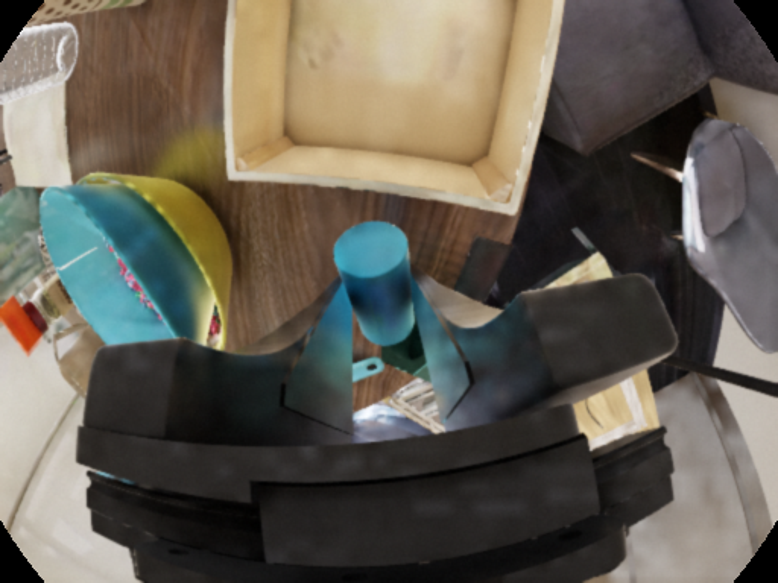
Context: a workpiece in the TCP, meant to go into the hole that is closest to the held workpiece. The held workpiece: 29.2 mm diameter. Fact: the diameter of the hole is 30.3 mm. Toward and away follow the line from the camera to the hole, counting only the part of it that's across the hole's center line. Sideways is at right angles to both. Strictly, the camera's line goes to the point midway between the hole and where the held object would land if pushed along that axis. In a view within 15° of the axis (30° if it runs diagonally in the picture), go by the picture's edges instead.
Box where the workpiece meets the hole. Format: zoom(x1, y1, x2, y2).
zoom(250, 190, 510, 450)
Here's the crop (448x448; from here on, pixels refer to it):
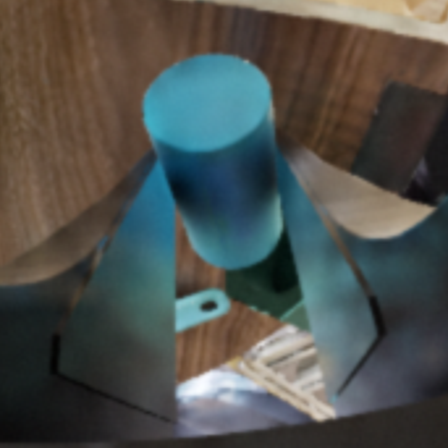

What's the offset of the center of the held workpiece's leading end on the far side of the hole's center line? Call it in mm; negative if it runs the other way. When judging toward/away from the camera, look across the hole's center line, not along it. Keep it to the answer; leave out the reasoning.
-1

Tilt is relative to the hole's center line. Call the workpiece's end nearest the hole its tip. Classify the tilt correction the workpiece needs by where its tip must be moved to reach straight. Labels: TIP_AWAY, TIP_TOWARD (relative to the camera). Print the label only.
TIP_TOWARD

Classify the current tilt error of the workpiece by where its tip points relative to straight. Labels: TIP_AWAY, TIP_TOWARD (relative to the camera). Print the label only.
TIP_AWAY
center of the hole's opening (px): (276, 252)
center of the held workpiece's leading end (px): (235, 227)
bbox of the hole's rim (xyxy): [239, 212, 315, 293]
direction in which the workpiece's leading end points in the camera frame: [0.10, 0.56, 0.82]
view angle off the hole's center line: 32°
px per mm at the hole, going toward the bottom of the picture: 2.8
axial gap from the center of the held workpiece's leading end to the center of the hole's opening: 30 mm
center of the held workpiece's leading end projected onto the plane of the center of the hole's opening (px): (276, 254)
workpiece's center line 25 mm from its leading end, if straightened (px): (190, 196)
